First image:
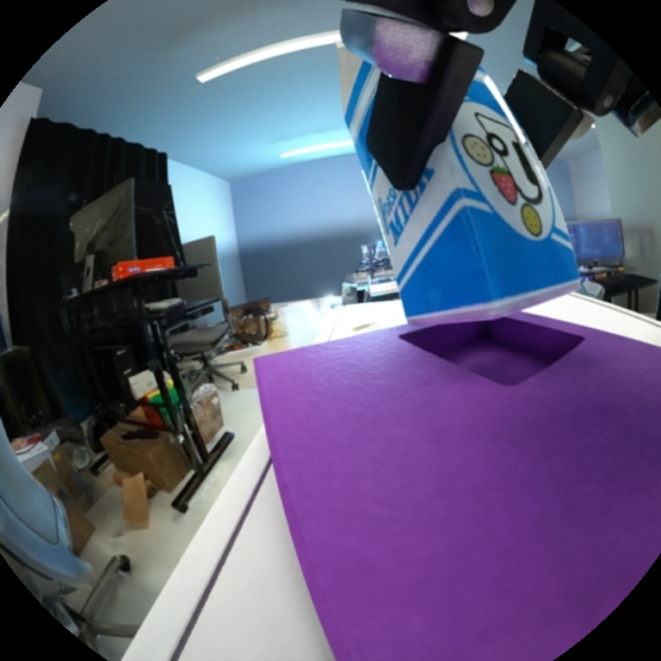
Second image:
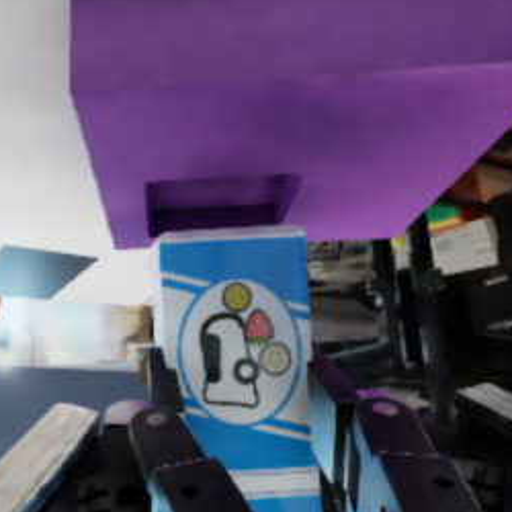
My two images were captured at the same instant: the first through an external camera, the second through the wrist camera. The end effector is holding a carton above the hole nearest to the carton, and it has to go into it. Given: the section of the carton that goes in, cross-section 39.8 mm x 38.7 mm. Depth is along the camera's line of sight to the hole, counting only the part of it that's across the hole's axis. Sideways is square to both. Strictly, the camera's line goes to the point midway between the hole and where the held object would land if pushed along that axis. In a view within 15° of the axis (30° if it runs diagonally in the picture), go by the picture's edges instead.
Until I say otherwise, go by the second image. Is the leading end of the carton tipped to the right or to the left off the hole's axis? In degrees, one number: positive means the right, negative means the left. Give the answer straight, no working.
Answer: -0.1
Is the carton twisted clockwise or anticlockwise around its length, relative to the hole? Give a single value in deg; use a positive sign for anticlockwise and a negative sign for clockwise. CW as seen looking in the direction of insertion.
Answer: -5.5
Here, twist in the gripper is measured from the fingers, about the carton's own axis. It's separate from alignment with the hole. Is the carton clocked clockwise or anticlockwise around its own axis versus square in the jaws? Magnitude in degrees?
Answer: clockwise, 1.4°
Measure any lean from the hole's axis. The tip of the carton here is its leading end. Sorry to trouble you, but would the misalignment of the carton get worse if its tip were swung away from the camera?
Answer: No
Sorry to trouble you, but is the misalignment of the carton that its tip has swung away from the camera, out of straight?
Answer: No
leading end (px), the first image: (494,309)
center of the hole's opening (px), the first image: (493,337)
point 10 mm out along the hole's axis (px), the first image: (494,301)
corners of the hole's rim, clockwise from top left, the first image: (392,335), (484,312), (588,338), (510,390)
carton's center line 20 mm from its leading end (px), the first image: (475,237)
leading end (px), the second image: (218,235)
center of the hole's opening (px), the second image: (217,210)
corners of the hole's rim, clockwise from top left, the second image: (142,181), (306,172), (277,233), (148,239)
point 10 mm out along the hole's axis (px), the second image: (219,242)
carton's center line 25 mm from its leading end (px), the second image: (223,321)
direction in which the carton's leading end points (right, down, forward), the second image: [-0.06, -1.00, -0.01]
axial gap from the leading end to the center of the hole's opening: 7.8 mm
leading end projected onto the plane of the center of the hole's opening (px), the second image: (217,210)
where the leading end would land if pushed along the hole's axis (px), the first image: (493,337)
